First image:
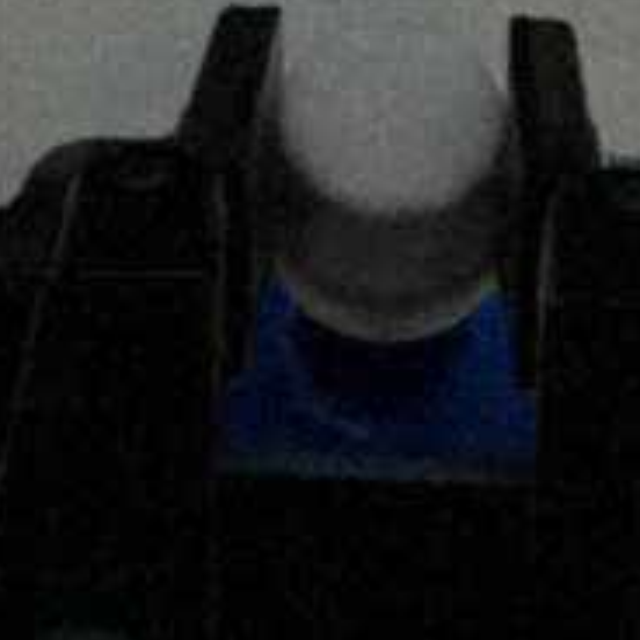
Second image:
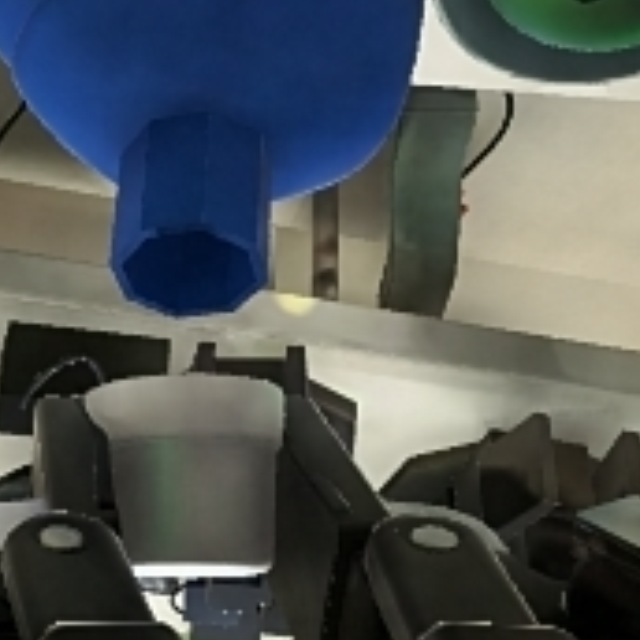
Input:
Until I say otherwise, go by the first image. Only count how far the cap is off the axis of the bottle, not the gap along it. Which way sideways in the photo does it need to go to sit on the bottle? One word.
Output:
right
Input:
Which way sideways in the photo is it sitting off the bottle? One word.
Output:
left
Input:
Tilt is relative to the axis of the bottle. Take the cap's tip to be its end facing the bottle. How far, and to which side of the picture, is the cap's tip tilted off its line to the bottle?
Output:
6° to the right
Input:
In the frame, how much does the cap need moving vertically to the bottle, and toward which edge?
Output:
10.2 mm, toward the bottom edge
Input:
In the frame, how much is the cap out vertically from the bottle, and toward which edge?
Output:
10.2 mm, toward the top edge
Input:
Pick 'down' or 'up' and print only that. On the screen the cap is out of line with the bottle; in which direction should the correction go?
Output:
down
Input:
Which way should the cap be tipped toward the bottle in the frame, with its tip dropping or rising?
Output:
rising
